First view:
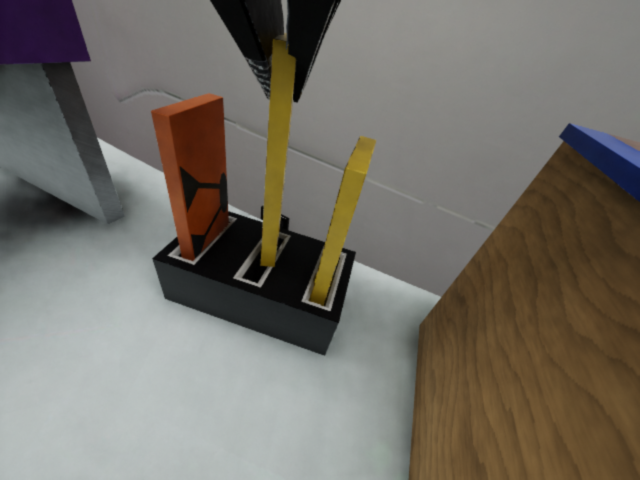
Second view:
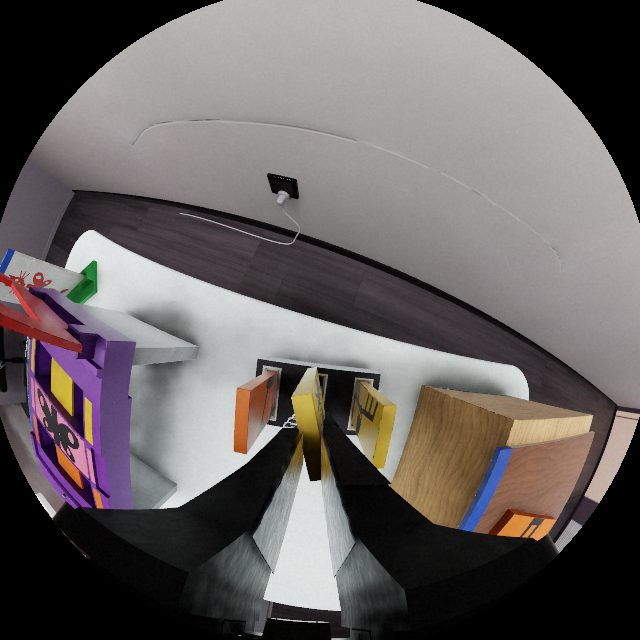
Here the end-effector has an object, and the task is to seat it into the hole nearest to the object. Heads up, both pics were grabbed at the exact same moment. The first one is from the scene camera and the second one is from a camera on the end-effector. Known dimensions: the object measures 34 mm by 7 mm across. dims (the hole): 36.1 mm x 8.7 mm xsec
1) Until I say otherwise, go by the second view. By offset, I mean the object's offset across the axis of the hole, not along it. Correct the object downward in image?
Yes

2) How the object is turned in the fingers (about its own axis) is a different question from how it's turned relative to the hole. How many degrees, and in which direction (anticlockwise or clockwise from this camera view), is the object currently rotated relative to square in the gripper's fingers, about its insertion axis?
13°, anticlockwise

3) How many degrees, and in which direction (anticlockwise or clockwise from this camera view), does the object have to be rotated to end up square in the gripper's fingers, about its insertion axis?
13°, clockwise

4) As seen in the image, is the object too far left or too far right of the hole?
Too far right

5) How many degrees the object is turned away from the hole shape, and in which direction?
17° counterclockwise

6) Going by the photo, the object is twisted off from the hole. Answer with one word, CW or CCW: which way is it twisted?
CCW

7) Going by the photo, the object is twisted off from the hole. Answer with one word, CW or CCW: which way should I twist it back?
CW
